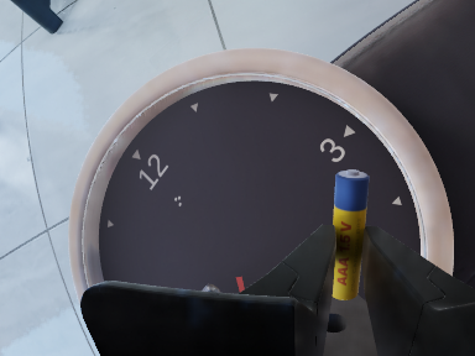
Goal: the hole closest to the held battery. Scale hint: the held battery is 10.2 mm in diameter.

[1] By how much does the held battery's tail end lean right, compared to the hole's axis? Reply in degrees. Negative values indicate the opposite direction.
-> 0

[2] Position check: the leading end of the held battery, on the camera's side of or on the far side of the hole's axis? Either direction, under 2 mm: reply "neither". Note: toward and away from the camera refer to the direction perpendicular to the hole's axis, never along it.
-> far side

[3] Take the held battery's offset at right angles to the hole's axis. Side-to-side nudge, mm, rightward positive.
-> -3 mm

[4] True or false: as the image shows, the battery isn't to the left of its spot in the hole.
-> True

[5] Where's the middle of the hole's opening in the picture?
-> [332, 322]

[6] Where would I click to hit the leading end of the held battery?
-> [343, 293]

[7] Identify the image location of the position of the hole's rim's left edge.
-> [317, 321]

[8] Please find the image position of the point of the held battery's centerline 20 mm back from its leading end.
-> [347, 243]

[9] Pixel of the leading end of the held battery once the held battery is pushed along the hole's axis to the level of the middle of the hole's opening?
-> [341, 317]

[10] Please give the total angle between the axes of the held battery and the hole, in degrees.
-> 1
